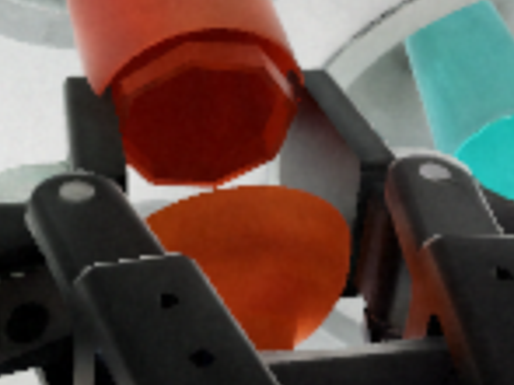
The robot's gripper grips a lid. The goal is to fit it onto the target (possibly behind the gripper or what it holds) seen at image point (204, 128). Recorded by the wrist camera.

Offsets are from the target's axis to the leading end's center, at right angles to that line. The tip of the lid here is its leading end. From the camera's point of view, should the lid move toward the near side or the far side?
Toward the near side.
